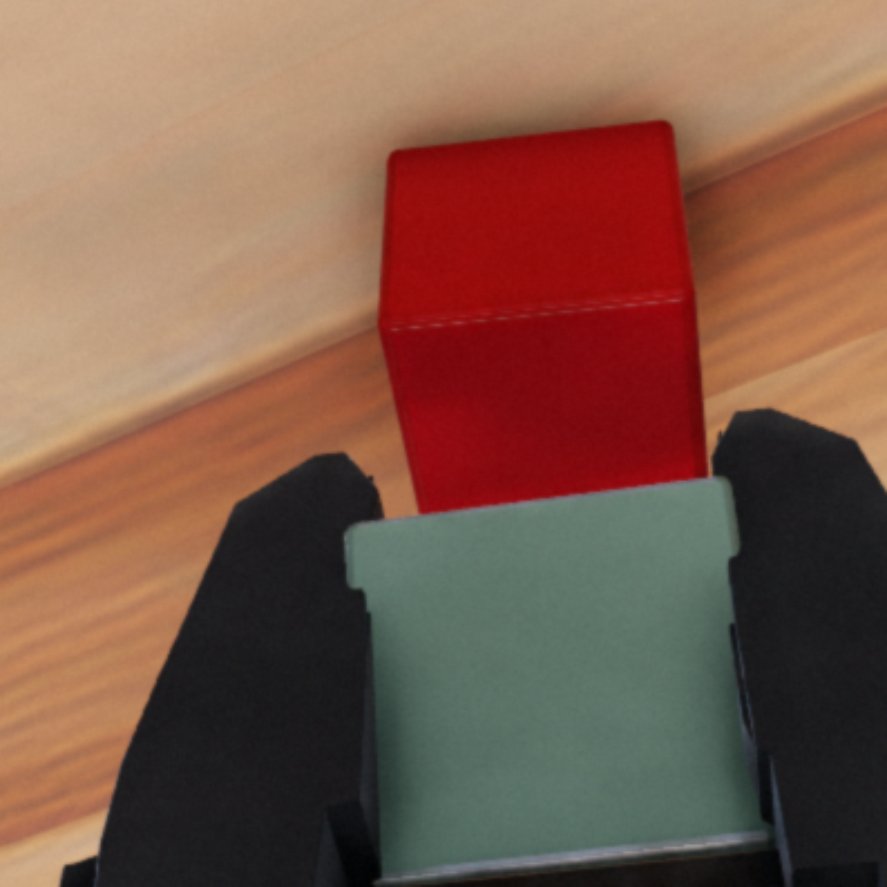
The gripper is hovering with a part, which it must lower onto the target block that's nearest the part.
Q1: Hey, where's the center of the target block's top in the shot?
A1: (551, 425)
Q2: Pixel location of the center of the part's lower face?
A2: (557, 580)
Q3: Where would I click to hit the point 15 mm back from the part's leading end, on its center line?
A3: (573, 752)
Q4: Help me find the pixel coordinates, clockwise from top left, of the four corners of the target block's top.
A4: (373, 325), (696, 290), (713, 516), (423, 545)
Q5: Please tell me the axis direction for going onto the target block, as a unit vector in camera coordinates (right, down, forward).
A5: [-0.02, -0.70, 0.71]
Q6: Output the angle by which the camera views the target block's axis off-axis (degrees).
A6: 42 deg
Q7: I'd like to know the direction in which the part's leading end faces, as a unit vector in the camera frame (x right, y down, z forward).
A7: [-0.07, -0.88, 0.47]
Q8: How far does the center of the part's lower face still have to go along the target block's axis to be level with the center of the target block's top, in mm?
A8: 32.6 mm
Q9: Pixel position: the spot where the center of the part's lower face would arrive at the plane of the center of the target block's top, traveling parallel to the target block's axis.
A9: (545, 327)
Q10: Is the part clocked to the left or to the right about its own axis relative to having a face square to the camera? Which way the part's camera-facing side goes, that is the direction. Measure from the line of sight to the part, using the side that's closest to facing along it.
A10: left
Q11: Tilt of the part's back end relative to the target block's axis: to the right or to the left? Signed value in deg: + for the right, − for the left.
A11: 2
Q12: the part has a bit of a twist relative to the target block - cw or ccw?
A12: ccw
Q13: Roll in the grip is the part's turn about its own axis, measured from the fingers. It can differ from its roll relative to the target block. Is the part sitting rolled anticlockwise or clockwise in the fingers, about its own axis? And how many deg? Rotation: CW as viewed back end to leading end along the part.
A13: anticlockwise, 1 deg
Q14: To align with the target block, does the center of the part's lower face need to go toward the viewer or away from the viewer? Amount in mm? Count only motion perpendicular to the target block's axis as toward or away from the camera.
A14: away, 12.3 mm
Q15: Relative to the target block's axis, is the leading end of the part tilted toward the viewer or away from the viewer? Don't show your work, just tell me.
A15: toward
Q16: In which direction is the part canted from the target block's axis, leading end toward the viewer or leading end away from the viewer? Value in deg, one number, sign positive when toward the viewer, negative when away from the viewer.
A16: 18
